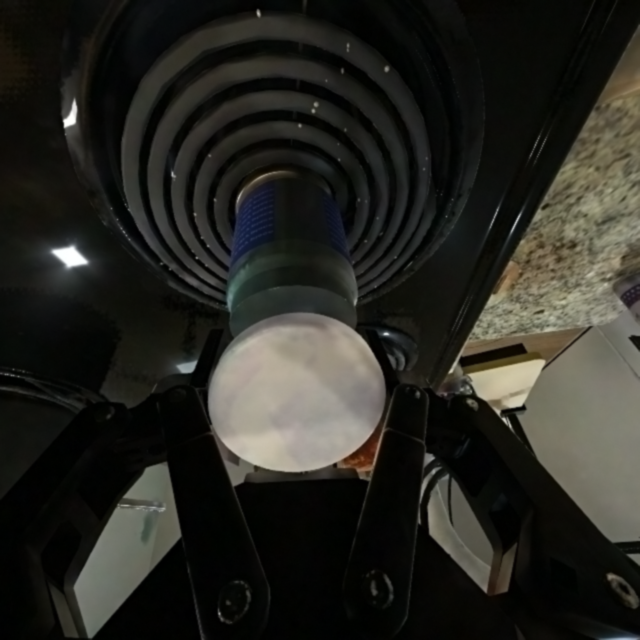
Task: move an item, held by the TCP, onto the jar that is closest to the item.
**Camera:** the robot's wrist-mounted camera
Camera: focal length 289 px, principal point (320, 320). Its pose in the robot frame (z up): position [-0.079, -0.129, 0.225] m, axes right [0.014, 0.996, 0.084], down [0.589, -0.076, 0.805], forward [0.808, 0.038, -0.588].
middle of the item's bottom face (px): (298, 389)

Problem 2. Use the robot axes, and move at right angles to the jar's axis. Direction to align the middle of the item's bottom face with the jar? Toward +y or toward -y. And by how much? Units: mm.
-y, 0.6 mm
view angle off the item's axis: 33.8°

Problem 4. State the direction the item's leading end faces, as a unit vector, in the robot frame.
[0.55, -0.02, -0.84]
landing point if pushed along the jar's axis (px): (295, 328)
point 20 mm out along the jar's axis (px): (295, 367)
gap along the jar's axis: 29.8 mm

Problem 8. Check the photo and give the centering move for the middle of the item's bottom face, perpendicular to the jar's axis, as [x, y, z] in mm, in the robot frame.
[0.2, -0.6, 0.0]

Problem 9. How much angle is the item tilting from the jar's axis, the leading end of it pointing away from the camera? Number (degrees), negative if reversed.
33.3

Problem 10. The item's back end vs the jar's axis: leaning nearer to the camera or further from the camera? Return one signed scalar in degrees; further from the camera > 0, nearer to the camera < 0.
-33.3

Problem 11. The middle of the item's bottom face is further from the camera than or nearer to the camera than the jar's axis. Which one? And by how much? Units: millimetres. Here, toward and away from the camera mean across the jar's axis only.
nearer, 0.2 mm
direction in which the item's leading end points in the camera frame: [-0.08, -0.35, 0.93]
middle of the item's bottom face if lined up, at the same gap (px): (296, 389)
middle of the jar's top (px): (294, 328)
